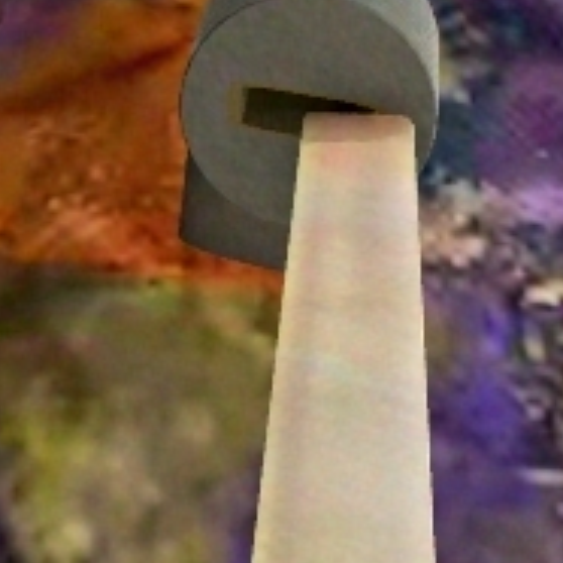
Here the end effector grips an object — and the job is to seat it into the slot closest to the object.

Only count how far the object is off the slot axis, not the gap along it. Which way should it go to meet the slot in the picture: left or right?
Left
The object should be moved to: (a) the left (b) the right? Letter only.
a
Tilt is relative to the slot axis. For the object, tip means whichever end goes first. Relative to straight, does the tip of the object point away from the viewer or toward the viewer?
away
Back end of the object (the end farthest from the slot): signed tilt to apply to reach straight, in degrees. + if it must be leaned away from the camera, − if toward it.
6°
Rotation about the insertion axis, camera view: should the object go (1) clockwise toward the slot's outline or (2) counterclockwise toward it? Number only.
1
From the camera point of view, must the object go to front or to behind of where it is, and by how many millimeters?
To behind, 1 mm
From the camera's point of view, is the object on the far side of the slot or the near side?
The near side
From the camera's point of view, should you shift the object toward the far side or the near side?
The far side
